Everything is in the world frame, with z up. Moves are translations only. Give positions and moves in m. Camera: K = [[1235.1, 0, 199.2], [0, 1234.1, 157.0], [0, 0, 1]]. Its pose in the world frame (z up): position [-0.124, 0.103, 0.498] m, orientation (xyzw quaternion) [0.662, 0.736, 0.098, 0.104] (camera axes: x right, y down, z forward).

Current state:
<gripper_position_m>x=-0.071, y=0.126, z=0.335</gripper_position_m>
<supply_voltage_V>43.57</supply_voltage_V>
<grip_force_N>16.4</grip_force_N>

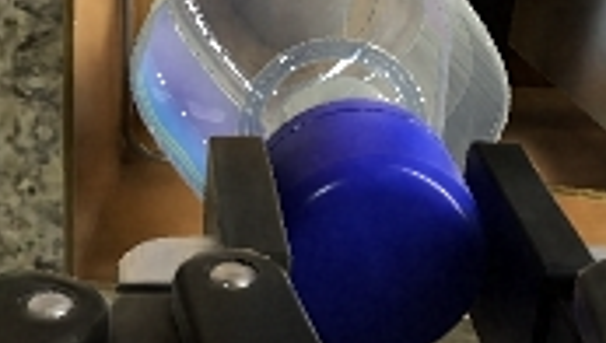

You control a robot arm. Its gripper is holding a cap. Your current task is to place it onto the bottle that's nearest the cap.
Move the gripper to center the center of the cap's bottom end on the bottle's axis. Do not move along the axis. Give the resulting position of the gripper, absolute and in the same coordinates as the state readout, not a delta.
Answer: x=-0.071, y=0.126, z=0.335
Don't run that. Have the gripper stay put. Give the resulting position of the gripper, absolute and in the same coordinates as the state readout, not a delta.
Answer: x=-0.071, y=0.126, z=0.335
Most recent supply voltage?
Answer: 43.57 V
